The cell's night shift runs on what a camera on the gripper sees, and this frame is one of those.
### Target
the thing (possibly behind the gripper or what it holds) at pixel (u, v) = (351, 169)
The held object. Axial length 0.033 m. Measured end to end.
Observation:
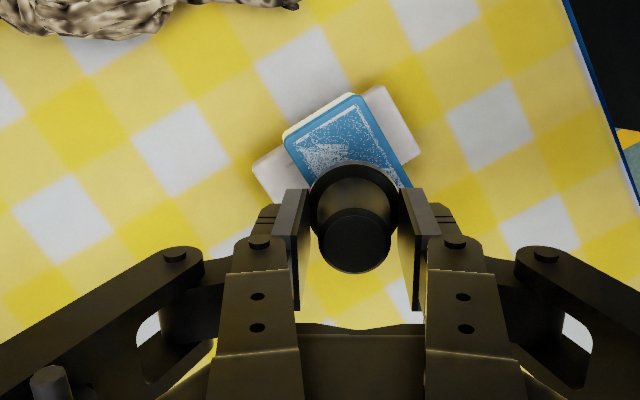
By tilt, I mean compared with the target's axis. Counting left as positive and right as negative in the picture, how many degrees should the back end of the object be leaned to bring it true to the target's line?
-9°
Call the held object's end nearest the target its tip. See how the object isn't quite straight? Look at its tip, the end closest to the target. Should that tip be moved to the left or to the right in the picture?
Left
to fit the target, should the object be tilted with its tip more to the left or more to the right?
left
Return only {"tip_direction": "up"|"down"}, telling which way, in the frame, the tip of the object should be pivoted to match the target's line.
{"tip_direction": "down"}
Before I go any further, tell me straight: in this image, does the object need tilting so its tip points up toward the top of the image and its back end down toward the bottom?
No
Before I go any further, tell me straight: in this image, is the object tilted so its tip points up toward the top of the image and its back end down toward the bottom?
Yes
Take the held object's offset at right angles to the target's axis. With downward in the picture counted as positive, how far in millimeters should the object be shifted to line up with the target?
-10.7 mm
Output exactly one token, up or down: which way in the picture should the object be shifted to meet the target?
up
